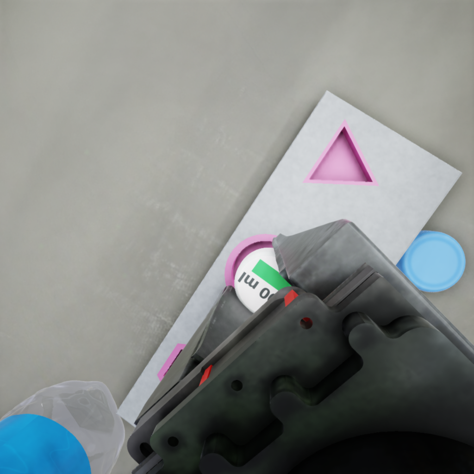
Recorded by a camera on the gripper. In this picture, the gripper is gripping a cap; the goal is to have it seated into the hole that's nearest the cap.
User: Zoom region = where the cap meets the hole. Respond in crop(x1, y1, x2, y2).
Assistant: crop(200, 190, 350, 340)
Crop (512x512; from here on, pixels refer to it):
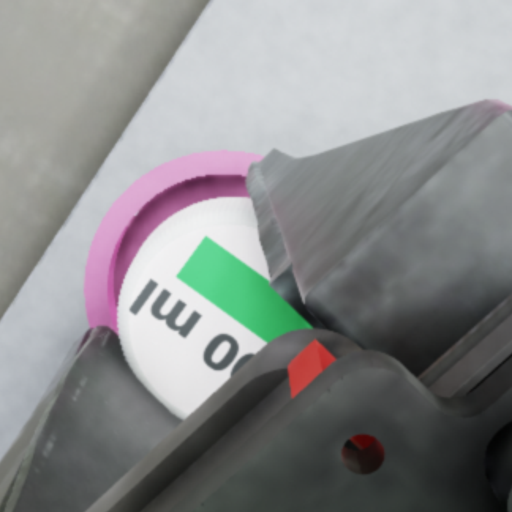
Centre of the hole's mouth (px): [223, 291]
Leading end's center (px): [235, 305]
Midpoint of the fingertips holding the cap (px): [243, 319]
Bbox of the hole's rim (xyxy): [107, 174, 343, 407]
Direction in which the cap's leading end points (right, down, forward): [0.15, -0.10, 0.98]
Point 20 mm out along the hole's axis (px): [218, 313]
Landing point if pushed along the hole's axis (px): [236, 293]
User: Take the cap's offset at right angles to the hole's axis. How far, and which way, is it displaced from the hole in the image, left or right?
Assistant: 2 mm right
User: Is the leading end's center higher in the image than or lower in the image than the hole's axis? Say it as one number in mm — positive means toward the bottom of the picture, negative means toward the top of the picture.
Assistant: 0
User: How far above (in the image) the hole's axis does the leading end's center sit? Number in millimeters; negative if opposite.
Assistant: 0
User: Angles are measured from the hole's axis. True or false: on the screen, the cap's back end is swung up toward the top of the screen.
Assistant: False
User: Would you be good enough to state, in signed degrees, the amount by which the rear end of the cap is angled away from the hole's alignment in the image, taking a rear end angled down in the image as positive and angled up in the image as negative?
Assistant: +3.2°
